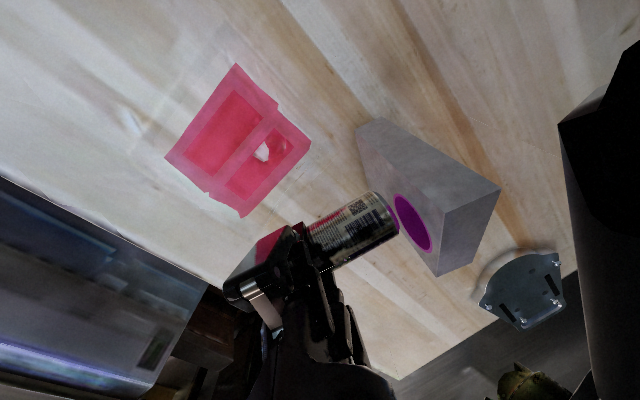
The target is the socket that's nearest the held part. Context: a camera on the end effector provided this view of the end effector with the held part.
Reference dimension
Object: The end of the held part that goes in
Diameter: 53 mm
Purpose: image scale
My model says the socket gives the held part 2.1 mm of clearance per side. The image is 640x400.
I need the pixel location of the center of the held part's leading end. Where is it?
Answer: x=386, y=210

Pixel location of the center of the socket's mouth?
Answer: x=410, y=222

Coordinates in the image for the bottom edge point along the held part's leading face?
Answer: x=399, y=230

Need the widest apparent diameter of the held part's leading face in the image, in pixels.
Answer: 47 px

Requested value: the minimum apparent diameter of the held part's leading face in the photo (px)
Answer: 10 px

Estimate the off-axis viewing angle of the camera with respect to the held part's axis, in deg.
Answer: 78°

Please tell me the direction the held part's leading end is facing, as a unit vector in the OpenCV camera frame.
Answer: [0.86, -0.50, -0.05]

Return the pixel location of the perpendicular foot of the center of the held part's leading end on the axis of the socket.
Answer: x=396, y=228

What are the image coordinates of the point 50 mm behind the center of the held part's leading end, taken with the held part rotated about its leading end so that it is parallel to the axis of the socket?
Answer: x=341, y=230

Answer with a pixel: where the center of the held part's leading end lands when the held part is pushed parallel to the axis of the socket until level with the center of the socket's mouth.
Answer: x=400, y=204
